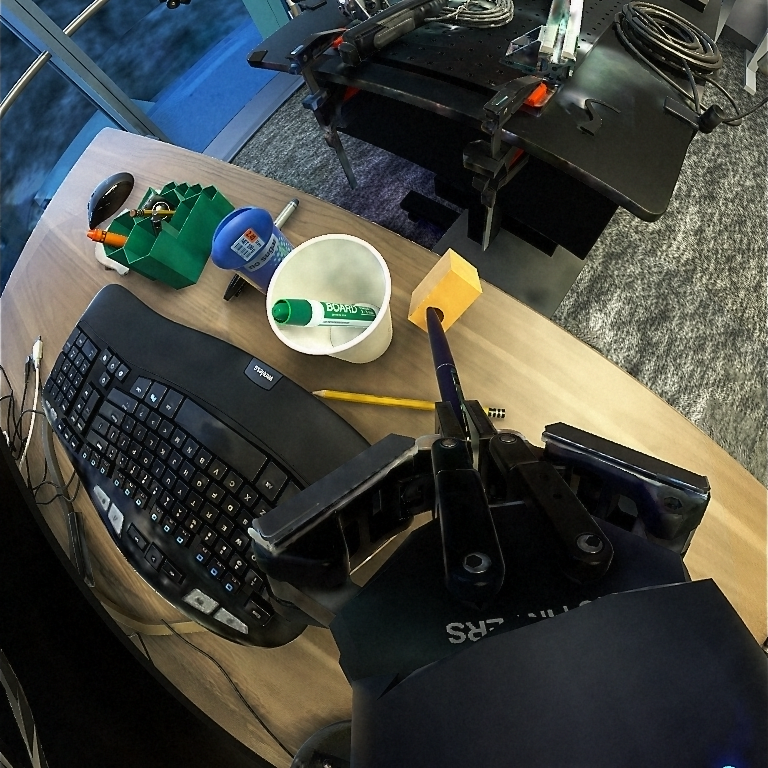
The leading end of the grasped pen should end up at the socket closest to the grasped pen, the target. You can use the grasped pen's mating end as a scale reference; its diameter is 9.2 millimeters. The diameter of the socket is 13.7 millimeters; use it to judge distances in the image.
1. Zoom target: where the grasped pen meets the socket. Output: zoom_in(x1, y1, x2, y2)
zoom_in(410, 240, 510, 340)
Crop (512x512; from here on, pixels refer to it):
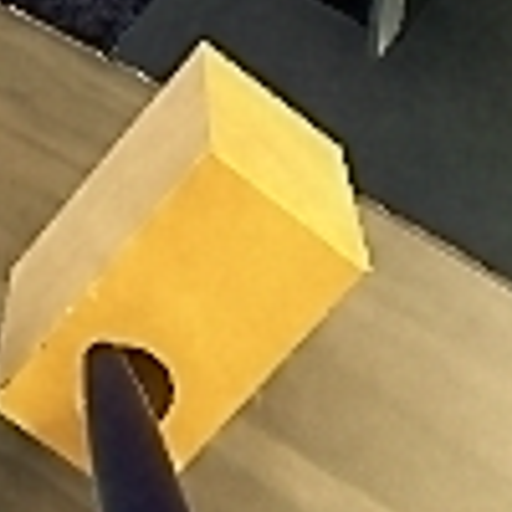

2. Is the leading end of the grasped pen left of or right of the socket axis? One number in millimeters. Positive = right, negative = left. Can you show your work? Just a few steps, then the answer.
Leading end at (103, 358), socket at (122, 391)
Gap along the axis ≈ 7.0 mm
Pushed straight in, it lands at (104, 335)
Its miss has a component of 21.2 px left
Scale that way ≈ 7.51 px/mm
Offset = 21.2 / 7.51 = 2.8 mm
Answer: -2.8

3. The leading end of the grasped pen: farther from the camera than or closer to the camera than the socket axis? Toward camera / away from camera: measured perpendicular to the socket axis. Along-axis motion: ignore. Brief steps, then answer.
Leading end at (103, 358), socket at (122, 391)
Gap along the axis ≈ 7.0 mm
Pushed straight in, it lands at (104, 335)
Its miss has a component of 54.3 px closer to the camera
Scale that way ≈ 6.76 px/mm
Offset = 54.3 / 6.76 = 8.0 mm
Answer: Closer

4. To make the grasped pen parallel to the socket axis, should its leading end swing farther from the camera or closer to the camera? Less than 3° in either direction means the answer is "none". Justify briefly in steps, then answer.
If it were straight, the grasped pen would be seen about 25° from end-on
It's seen about 27° from end-on
Its rear end leans 27 - 25 = 2° farther from the camera, so its leading end points closer to the camera
Answer: none
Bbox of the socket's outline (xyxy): [71, 345, 173, 436]
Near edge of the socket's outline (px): (125, 345)
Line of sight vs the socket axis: 26°
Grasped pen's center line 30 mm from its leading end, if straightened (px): (95, 468)
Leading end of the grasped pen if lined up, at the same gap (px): (121, 415)
